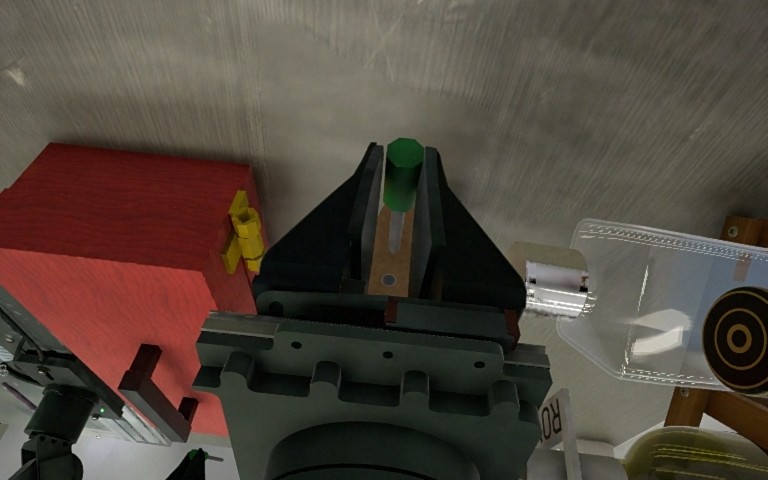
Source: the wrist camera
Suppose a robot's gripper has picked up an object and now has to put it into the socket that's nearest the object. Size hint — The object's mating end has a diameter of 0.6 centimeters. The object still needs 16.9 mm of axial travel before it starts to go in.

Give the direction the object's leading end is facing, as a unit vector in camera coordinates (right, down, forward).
[-0.04, 0.48, 0.87]

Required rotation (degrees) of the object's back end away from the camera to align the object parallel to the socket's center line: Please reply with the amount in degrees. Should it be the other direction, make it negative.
+10

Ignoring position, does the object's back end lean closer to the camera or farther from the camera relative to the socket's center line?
closer

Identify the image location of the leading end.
(393, 251)

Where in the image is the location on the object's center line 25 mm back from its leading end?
(396, 226)

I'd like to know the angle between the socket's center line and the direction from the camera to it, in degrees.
34

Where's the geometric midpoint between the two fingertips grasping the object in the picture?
(402, 178)

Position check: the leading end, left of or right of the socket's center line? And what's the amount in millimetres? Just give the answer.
0.5 mm right

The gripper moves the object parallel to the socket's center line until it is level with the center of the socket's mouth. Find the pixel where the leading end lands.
(390, 270)

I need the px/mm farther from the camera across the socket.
1.6

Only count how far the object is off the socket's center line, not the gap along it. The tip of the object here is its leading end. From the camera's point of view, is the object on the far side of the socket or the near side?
The far side

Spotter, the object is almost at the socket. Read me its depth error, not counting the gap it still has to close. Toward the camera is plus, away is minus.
-6.6 mm
